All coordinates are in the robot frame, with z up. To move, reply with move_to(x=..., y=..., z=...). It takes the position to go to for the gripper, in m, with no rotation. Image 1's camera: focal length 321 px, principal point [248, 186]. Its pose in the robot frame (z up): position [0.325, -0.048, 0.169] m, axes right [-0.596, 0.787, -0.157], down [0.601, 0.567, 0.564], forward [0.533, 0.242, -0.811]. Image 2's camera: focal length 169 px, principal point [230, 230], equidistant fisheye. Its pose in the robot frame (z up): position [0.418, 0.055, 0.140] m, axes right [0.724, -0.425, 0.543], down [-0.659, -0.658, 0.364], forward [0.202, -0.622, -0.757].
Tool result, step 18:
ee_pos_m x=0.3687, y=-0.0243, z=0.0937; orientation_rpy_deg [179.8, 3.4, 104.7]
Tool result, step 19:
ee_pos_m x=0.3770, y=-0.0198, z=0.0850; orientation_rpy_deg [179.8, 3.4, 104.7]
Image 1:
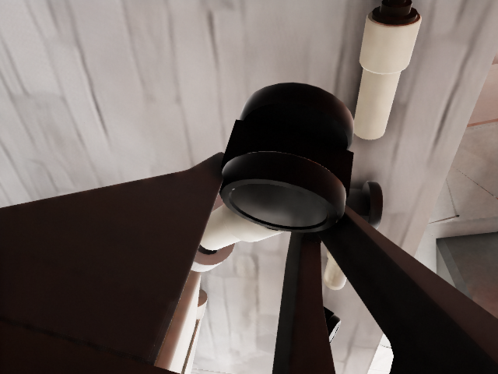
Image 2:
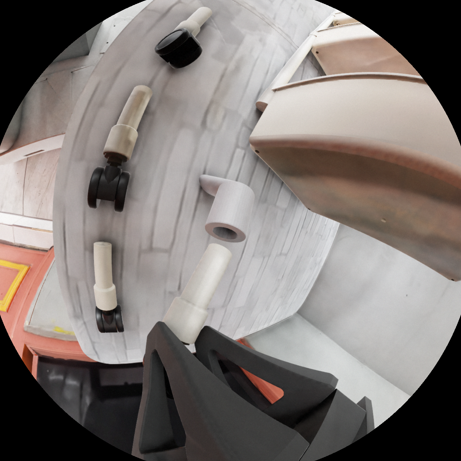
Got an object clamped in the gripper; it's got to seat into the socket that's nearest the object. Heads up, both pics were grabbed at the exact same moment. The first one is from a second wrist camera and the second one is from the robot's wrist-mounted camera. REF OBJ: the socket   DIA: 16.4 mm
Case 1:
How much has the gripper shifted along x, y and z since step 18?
x=0.0083, y=0.0045, z=-0.0087
